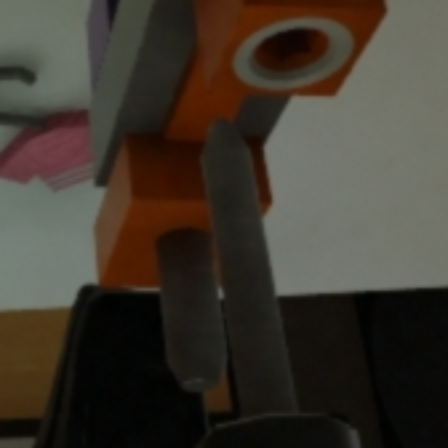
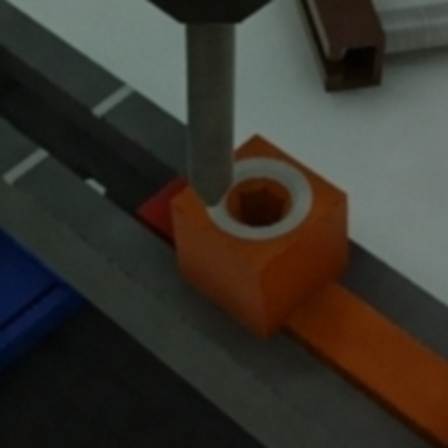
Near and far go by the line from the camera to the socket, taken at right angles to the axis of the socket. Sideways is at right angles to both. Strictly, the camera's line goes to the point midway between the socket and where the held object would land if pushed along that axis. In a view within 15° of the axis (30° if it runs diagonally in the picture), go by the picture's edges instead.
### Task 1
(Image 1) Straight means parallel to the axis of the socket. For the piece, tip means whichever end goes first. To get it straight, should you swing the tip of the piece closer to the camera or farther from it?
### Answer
farther

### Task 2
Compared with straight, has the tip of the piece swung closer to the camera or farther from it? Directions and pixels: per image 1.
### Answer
closer

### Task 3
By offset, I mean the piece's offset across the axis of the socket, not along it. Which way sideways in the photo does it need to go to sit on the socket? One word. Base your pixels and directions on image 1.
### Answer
right

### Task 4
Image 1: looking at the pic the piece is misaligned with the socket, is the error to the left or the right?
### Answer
to the left

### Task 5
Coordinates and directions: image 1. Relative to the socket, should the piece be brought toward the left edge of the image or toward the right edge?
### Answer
It should be brought toward the right edge.
